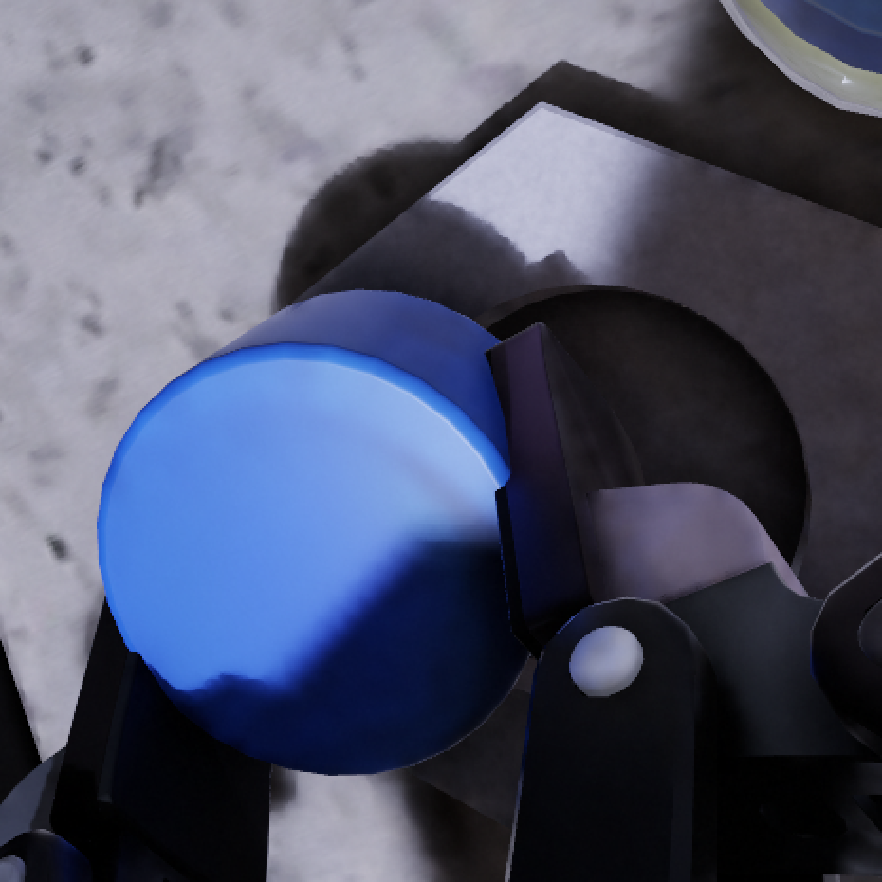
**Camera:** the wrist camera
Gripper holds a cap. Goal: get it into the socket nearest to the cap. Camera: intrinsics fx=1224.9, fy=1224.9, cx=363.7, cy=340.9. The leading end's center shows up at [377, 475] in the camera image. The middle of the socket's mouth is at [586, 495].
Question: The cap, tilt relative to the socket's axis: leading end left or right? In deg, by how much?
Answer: left, 3°
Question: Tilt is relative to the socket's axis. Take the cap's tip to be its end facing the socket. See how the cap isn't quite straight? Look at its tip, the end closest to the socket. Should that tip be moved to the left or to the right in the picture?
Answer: Right
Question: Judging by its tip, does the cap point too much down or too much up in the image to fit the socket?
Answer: up
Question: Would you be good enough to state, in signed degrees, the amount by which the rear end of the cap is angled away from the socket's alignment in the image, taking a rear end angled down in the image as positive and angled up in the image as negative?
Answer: +14°
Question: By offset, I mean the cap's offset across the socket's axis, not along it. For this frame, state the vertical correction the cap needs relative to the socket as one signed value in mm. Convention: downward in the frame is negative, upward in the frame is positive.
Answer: -2 mm
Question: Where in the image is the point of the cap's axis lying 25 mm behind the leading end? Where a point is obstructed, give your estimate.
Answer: [312, 566]
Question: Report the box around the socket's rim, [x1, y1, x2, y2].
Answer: [383, 283, 811, 707]
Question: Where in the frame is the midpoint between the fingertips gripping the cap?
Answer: [372, 481]
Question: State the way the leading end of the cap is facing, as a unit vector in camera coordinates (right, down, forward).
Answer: [0.25, -0.23, 0.94]
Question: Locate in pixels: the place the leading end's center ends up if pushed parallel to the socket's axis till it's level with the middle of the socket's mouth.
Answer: [396, 468]
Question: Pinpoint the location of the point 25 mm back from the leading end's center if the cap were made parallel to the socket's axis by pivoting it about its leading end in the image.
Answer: [295, 501]
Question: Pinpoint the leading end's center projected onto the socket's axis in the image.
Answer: [576, 503]
